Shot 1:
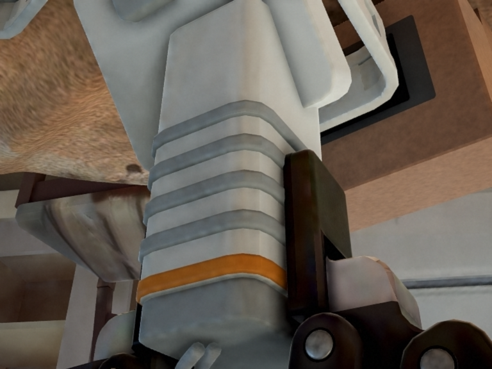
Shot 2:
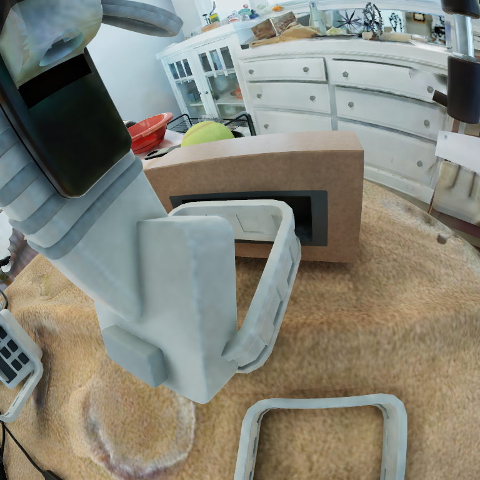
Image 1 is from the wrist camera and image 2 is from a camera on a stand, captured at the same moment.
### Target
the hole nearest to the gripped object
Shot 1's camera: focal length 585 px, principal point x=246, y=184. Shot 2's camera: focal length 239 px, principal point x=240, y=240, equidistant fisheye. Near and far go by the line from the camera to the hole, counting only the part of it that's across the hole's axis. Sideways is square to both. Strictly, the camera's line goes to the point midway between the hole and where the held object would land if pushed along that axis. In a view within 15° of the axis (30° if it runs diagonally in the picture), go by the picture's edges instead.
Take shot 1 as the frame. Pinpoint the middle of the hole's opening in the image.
x=308, y=108
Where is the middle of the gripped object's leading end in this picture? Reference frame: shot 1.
x=307, y=110
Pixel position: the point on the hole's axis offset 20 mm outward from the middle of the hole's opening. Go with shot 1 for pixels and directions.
x=279, y=88
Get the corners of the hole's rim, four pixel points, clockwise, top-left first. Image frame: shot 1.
x=226, y=115, x=392, y=32, x=410, y=99, x=233, y=175
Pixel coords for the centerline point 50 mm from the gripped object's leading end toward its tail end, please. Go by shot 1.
x=235, y=23
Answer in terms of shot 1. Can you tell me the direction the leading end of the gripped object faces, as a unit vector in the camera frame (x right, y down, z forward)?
[0.53, 0.46, 0.71]
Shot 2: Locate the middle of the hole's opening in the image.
x=244, y=219
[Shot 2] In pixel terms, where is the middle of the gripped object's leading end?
x=236, y=218
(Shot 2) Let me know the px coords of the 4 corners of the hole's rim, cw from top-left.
x=181, y=200, x=310, y=196, x=312, y=241, x=194, y=237
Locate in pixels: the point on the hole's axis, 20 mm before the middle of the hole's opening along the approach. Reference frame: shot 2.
x=232, y=240
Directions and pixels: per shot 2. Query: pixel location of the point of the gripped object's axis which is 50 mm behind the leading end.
x=195, y=294
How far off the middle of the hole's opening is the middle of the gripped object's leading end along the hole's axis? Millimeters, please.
5.2 mm
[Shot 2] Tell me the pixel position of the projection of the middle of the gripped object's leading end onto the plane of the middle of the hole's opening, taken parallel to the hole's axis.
x=239, y=213
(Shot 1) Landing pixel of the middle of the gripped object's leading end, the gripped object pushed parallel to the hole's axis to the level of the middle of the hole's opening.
x=314, y=115
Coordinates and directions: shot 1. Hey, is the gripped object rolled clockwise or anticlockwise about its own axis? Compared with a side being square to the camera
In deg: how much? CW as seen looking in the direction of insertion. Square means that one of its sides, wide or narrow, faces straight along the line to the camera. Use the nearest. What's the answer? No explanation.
clockwise, 22 degrees
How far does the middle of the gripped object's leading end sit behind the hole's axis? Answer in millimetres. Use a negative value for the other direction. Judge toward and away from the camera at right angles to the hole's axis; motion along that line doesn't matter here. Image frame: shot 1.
-4.5
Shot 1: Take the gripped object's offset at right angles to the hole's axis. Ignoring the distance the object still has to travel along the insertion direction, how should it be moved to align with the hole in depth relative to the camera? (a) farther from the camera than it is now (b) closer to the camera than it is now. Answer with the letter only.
a
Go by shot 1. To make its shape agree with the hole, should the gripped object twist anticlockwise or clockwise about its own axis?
clockwise
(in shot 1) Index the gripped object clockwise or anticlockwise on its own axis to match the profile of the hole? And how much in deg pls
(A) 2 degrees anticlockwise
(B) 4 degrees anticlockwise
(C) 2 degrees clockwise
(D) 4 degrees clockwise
D
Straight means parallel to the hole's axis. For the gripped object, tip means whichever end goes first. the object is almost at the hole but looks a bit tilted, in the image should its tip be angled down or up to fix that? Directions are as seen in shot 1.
its tip should be angled up.
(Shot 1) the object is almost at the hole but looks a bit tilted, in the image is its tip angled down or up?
its tip is angled down.
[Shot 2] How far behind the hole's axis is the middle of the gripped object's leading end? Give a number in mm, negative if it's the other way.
-2.1
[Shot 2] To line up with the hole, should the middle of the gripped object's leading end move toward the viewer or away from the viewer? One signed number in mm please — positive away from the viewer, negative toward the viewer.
+2.1
